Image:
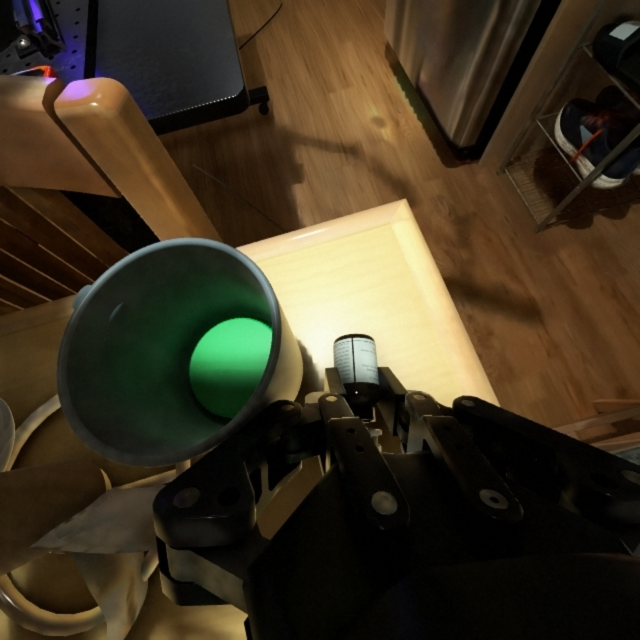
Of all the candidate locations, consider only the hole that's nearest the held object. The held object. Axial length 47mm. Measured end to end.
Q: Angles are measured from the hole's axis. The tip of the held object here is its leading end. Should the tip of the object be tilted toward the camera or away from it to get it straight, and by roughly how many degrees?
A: Away from the camera, 8°
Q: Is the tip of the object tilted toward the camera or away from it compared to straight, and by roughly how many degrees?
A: Toward the camera, 8°
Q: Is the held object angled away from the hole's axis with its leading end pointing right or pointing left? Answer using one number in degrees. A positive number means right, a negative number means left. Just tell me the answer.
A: 2
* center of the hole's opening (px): [359, 429]
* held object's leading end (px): [359, 421]
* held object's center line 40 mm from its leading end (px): [354, 351]
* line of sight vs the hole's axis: 87 degrees
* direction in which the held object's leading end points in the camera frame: [0.01, 0.90, -0.44]
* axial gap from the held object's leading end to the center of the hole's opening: 4.5 mm
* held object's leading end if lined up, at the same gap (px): [359, 420]
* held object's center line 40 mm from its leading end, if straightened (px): [356, 349]
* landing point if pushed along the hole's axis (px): [359, 429]
